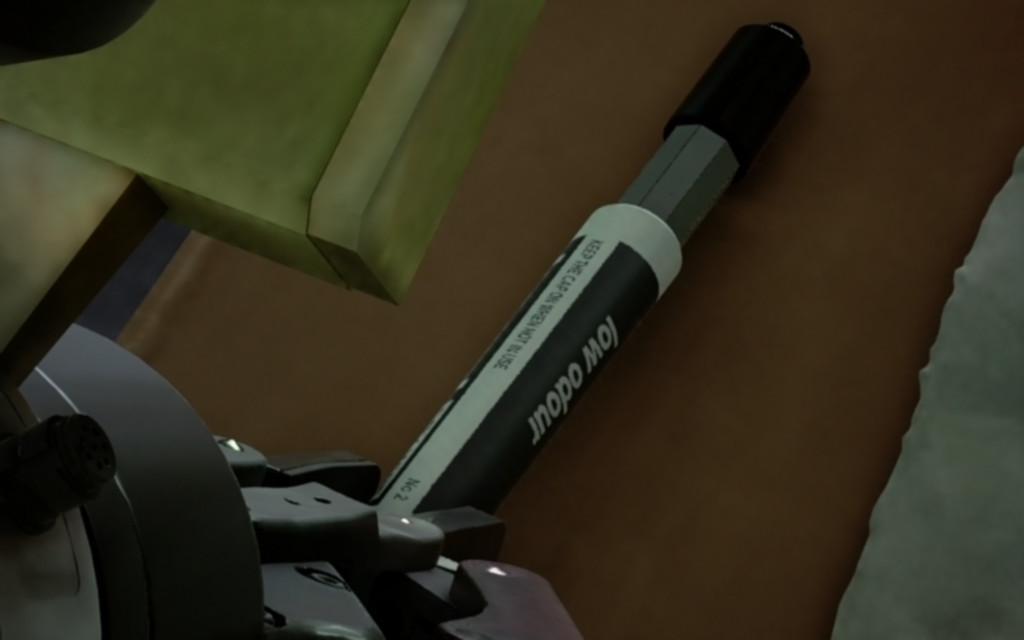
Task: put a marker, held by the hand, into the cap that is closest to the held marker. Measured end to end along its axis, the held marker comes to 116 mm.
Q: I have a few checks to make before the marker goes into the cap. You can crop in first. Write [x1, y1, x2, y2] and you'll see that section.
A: [570, 70, 870, 370]
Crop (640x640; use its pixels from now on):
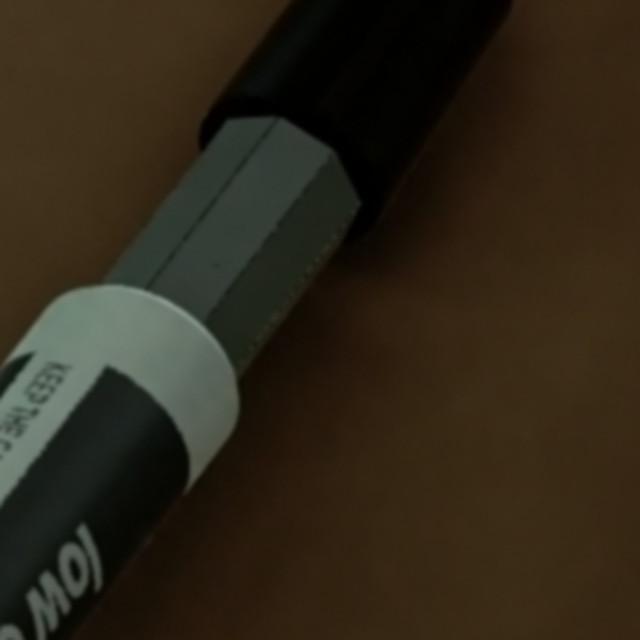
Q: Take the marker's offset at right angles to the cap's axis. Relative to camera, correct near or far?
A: Far
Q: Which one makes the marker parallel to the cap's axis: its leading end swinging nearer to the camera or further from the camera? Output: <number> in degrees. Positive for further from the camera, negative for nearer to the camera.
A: -5
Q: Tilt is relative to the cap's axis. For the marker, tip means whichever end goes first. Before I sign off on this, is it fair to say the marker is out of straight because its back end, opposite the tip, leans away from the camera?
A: No
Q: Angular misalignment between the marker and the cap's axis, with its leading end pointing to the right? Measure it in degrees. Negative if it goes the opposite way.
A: +2
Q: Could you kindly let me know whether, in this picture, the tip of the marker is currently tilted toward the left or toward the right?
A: The tip is tilted toward the right.
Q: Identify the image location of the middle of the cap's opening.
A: (290, 170)
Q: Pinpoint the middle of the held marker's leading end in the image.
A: (285, 179)
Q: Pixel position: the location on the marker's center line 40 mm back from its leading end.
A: (44, 493)
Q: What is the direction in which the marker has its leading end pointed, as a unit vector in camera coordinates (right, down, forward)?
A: [0.50, -0.63, 0.59]
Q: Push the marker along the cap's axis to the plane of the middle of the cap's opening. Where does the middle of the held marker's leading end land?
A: (310, 144)
